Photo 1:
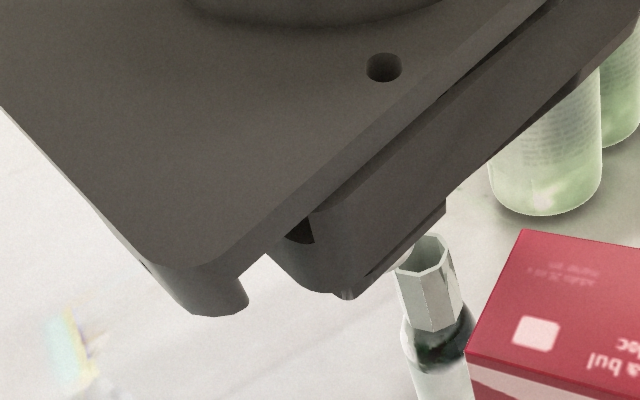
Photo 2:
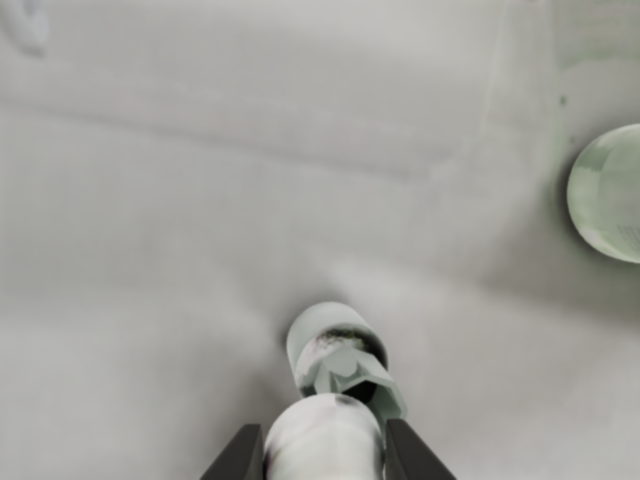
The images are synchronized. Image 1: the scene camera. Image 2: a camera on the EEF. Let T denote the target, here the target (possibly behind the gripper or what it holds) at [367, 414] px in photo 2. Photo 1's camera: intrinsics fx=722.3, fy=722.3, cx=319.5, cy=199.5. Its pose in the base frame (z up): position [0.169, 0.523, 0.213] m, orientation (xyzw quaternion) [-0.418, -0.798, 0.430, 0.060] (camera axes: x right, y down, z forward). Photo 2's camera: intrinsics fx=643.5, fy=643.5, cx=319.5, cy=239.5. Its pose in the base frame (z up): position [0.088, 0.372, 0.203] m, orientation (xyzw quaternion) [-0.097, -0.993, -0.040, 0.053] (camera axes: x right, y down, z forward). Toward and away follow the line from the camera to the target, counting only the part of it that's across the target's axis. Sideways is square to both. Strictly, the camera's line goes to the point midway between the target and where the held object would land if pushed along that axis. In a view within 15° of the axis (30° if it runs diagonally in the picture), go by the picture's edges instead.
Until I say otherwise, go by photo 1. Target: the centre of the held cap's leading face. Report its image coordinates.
[378, 240]

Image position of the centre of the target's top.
[418, 253]

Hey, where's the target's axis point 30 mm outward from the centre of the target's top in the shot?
[396, 168]

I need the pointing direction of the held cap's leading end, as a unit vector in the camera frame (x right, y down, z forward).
[0.28, 0.65, 0.71]

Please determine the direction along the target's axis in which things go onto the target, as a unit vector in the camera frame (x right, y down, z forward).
[0.26, 0.74, 0.62]

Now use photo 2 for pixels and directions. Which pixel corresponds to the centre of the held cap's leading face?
[322, 445]

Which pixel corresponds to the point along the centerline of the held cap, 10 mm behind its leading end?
[324, 473]

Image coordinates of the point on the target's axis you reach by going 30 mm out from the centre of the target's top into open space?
[401, 476]

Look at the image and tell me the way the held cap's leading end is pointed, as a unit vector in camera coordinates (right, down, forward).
[-0.02, -0.16, 0.99]

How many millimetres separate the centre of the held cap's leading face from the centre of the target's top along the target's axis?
14 mm

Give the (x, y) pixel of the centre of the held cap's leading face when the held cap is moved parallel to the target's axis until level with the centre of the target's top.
[314, 419]

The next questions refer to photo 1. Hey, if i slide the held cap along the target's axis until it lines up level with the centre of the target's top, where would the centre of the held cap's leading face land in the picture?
[389, 278]

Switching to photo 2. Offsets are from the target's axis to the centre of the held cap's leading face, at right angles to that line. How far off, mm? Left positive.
10 mm

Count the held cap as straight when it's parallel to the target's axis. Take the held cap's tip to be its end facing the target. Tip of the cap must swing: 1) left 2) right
1

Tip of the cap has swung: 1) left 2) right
2

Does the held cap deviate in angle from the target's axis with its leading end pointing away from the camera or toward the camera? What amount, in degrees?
Toward, 3 deg

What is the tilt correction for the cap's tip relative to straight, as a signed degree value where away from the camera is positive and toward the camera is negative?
+3°

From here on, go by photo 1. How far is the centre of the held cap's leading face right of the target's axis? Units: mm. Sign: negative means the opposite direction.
-9

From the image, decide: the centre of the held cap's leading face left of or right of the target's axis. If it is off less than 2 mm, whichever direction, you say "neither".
Left
